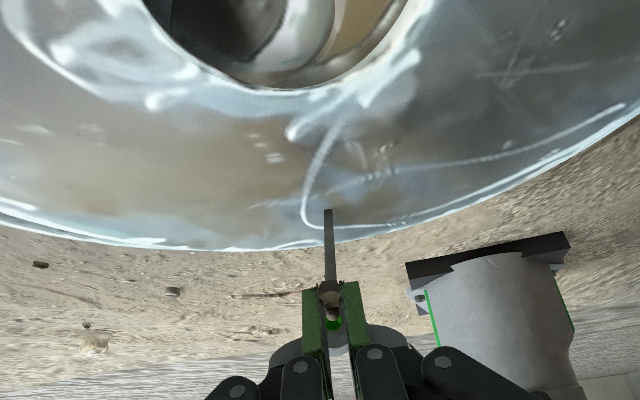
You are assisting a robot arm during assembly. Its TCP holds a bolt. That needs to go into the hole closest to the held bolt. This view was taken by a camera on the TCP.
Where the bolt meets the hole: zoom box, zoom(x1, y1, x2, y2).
zoom(270, 250, 370, 350)
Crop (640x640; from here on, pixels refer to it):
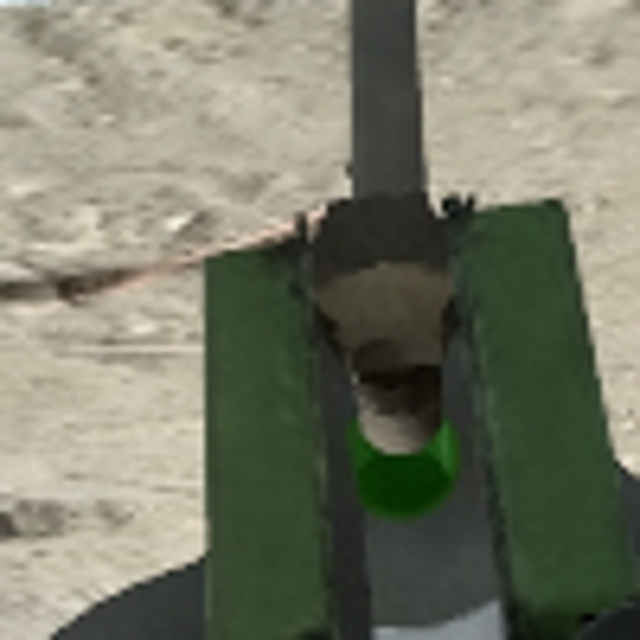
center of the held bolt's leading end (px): (401, 415)
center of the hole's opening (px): (400, 458)
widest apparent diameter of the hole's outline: 111 px
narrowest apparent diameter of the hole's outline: 107 px
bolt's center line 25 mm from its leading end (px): (383, 264)
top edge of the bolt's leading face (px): (401, 374)
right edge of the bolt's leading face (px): (443, 414)
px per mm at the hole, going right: 12.6
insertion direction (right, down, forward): [0.05, 0.50, 0.87]
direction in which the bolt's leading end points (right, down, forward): [0.07, 0.62, 0.78]
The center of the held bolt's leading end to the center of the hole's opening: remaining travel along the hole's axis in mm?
Can't tell exactly from nearly end-on: about 19 to 41 mm. A side view would help.
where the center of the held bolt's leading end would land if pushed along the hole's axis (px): (406, 487)
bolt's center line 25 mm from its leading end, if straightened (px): (394, 319)
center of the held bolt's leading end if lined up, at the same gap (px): (394, 383)
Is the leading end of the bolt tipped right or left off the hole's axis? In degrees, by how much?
right, 2°
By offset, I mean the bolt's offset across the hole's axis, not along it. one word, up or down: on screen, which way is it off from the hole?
down
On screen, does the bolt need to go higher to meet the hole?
Yes
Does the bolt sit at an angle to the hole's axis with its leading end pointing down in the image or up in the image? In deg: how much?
down, 8°
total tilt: 8°
